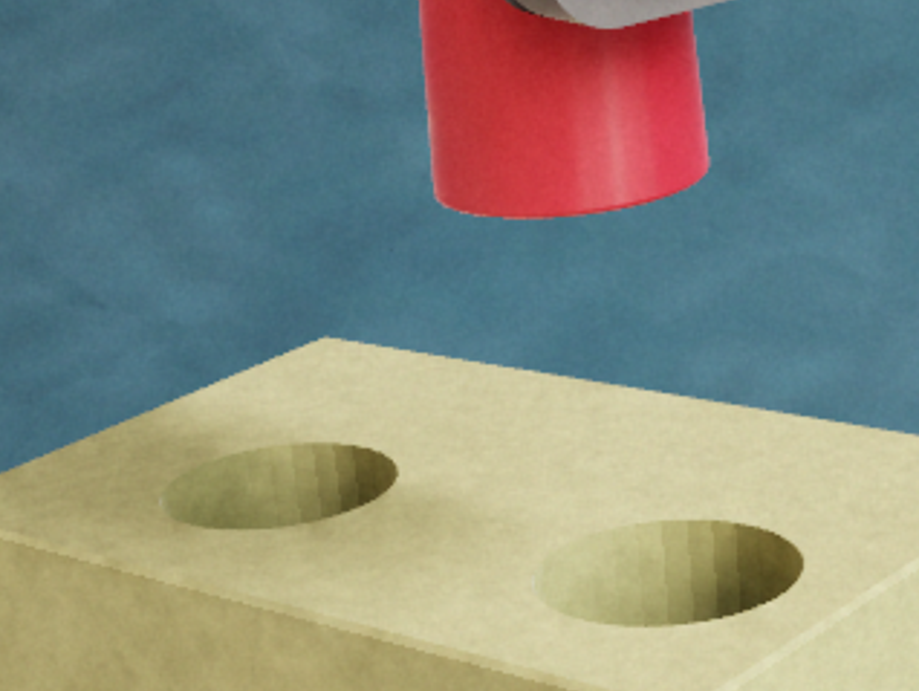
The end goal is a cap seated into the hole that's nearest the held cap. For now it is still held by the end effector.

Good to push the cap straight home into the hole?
No. Shift the cap 4.1 mm right. Then guide it straight in.
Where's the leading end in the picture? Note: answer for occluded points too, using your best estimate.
(571, 181)
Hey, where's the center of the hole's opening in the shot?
(667, 570)
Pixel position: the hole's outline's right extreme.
(804, 559)
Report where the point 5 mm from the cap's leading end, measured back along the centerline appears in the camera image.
(563, 104)
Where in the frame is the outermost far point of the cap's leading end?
(570, 149)
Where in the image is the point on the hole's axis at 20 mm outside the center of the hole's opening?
(645, 287)
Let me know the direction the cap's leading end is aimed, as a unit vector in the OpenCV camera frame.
[0.11, 0.91, 0.40]
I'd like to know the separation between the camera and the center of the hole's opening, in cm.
17.2 cm
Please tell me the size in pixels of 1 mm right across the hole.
14.7
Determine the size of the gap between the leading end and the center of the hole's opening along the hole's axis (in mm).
27.4
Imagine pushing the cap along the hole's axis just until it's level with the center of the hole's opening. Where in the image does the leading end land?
(606, 577)
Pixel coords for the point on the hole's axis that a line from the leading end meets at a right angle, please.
(636, 174)
